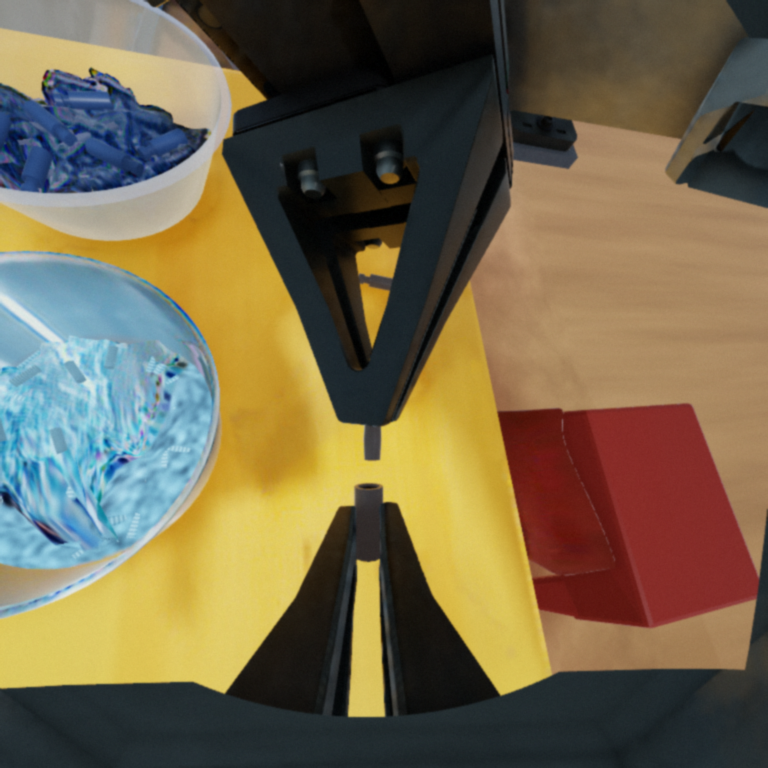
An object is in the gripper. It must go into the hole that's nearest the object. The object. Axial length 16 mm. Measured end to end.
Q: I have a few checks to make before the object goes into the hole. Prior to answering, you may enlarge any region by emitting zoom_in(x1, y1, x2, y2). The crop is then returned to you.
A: zoom_in(310, 400, 410, 500)
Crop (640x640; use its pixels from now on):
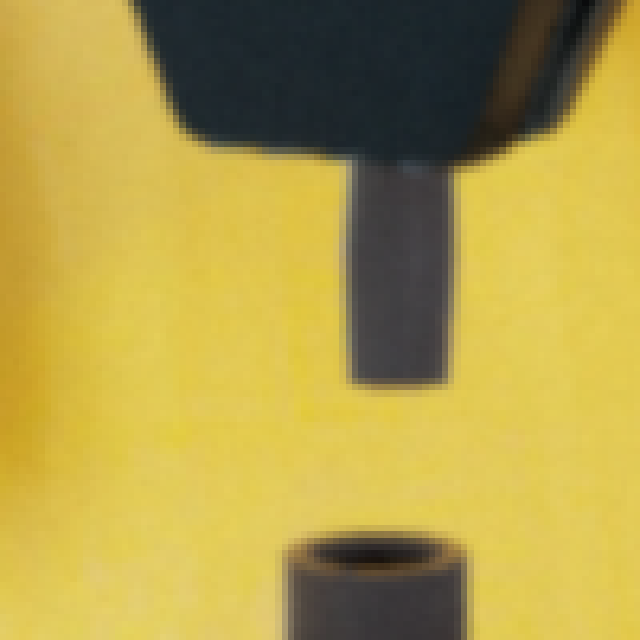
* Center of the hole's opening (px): x=375, y=553
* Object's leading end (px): x=398, y=381
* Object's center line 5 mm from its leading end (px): x=399, y=269
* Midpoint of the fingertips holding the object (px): x=396, y=140
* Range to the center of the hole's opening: 10.8 cm
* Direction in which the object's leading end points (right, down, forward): [-0.01, 1.00, -0.07]
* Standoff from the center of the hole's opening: 8.2 mm
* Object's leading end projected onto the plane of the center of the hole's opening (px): x=395, y=567
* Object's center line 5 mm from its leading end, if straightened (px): x=401, y=269
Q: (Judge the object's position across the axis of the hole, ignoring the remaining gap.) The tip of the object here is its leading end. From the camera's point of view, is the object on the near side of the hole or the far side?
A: The near side.
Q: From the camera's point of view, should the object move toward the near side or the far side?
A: Toward the far side.
